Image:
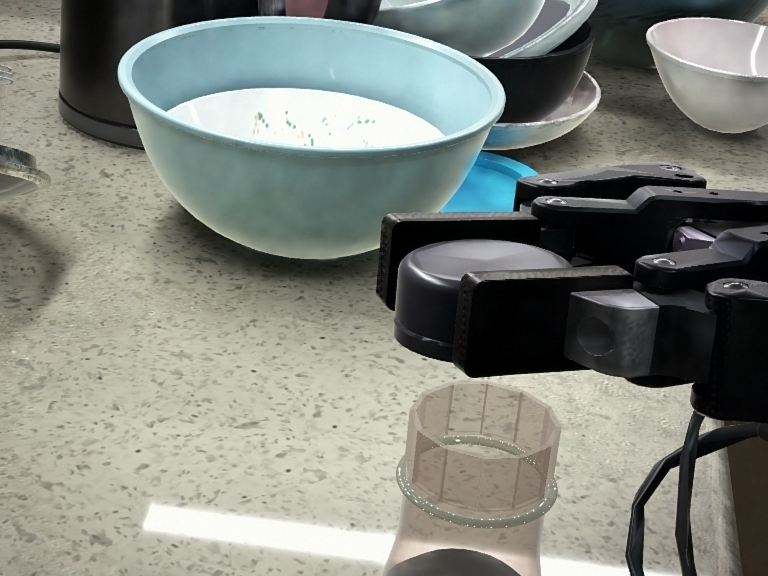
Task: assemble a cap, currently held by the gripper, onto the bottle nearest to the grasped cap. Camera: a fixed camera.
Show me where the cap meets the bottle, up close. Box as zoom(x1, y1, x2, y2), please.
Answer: zoom(340, 230, 650, 540)
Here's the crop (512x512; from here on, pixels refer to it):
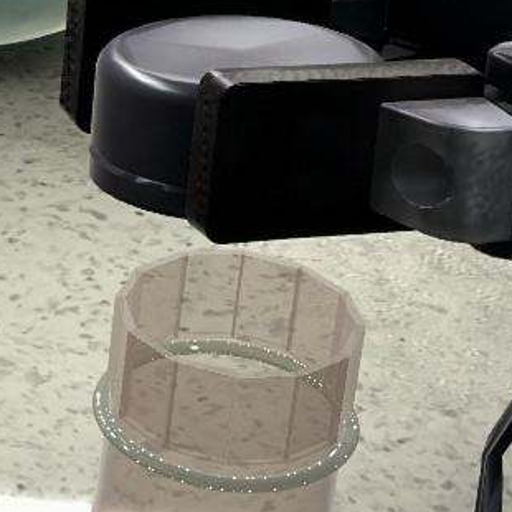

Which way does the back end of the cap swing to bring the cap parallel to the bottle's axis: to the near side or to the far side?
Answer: Near side

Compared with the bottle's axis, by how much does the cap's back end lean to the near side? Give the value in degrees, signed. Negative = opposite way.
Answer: -8

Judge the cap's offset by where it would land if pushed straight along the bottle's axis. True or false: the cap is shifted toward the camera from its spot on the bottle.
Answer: True

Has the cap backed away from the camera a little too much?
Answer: No

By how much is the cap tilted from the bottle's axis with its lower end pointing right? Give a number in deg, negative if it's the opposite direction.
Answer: 5

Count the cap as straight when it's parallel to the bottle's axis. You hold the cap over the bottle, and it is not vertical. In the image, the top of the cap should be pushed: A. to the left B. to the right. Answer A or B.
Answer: B

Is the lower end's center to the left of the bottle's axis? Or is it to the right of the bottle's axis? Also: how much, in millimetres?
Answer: 2.8 mm left

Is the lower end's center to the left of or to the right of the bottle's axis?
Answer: Left
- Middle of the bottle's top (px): (240, 311)
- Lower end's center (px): (237, 174)
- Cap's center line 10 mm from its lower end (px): (240, 105)
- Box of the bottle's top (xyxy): [116, 249, 363, 378]
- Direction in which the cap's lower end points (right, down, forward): [-0.02, 0.95, 0.31]
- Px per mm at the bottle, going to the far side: 3.6
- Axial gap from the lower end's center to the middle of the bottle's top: 23.9 mm
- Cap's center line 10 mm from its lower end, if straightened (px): (246, 109)
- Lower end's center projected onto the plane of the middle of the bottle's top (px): (218, 323)
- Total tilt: 9°
